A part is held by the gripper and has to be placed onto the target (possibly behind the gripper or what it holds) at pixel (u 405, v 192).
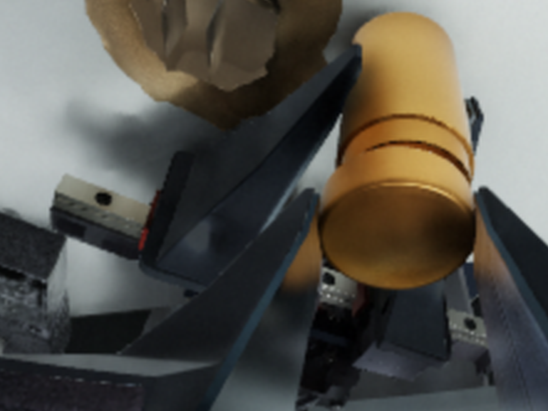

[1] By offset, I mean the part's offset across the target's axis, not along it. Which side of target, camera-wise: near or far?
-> Near.

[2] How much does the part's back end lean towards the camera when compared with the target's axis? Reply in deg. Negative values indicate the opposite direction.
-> 2

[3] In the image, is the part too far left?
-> Yes

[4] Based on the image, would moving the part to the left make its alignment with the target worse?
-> Yes

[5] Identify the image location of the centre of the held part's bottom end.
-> (396, 207)

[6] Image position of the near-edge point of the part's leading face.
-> (395, 145)

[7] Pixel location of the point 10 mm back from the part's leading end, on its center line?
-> (397, 240)

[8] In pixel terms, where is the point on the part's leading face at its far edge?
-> (397, 258)

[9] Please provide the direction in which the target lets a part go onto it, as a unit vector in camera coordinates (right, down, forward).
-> [0.06, -0.68, 0.73]

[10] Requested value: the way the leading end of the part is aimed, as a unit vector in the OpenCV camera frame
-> [0.06, -0.65, 0.75]

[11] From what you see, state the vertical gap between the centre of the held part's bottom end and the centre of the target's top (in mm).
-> 6.3 mm

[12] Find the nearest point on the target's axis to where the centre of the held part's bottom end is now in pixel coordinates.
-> (406, 211)

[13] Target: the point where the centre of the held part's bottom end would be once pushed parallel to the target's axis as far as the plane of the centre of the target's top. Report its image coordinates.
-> (396, 187)
